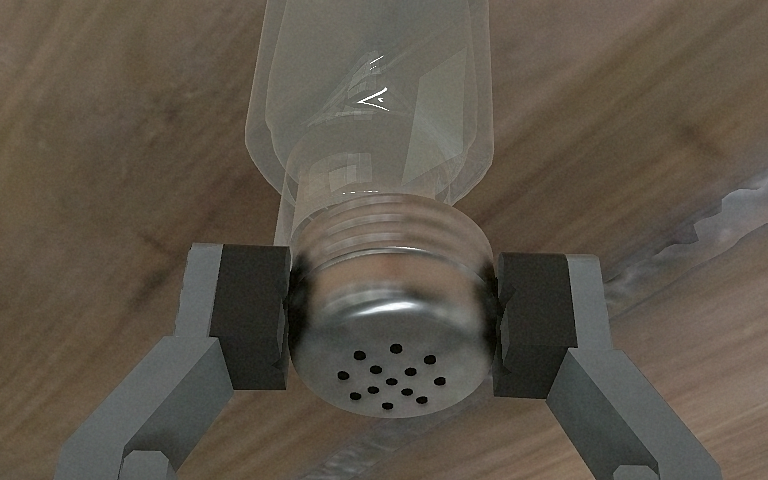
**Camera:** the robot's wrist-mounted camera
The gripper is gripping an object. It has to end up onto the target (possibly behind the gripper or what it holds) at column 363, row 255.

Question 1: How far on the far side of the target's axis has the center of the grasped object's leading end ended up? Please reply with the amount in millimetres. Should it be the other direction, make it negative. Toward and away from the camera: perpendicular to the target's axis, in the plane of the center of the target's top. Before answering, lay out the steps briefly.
Leading end at (392, 267), target at (363, 255)
Gap along the axis ≈ 4.6 mm
Pushed straight on, it lands at (393, 247)
Its miss has a component of 9.9 px to the near side
Scale that way ≈ 4.13 px/mm
Offset = 9.9 / 4.13 = 2.4 mm
So: -2.4
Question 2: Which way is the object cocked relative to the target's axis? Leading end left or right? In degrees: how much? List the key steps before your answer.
Leading end at (392, 267)
20 mm back along its center line: (391, 367)
If it were straight, that would be at (389, 367)
The difference has a component of 2.2 px right
At about 6.83 px/mm, that's 2.2 / 6.83 = 0.3 mm
Its back end leans asin(0.3 / 20) = 1° that way, so its leading end points left
So: left, 1°
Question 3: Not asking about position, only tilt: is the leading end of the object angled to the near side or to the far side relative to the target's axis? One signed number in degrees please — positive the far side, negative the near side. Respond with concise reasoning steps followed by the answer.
If it were straight, the object would be seen about 47° from end-on
It's seen about 47° from end-on
Its back end leans 47 - 47 = 0°
So: 0
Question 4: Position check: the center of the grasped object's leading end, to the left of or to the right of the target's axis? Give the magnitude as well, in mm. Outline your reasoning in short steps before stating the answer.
Leading end at (392, 267), target at (363, 255)
Gap along the axis ≈ 4.6 mm
Pushed straight on, it lands at (393, 247)
Its miss has a component of 29.8 px right
Scale that way ≈ 5.96 px/mm
Offset = 29.8 / 5.96 = 5.0 mm
So: right, 5.0 mm
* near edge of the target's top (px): (364, 188)
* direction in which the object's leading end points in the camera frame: [0.01, -0.71, 0.70]
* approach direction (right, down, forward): [0.03, -0.71, 0.70]
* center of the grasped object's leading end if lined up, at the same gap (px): (361, 275)
